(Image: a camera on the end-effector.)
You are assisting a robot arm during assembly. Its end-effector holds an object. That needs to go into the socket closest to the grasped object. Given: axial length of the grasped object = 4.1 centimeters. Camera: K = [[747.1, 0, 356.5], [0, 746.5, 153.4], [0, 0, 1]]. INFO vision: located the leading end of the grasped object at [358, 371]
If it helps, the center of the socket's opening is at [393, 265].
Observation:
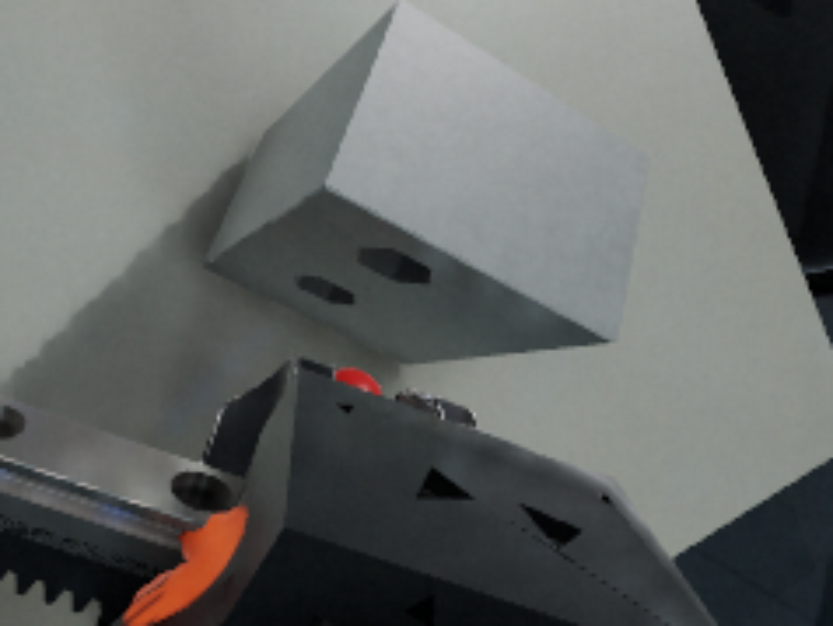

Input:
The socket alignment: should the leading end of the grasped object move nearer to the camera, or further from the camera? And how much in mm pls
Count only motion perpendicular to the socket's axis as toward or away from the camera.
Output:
Unclear from this view: probably between 11 mm nearer and 1 mm nearer. I'd look again from closer, or from another side.
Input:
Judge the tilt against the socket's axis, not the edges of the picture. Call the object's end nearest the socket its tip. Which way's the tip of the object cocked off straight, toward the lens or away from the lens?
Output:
Away
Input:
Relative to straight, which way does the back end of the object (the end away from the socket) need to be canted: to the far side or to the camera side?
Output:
Far side
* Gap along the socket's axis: 23 mm
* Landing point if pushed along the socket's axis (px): [392, 270]
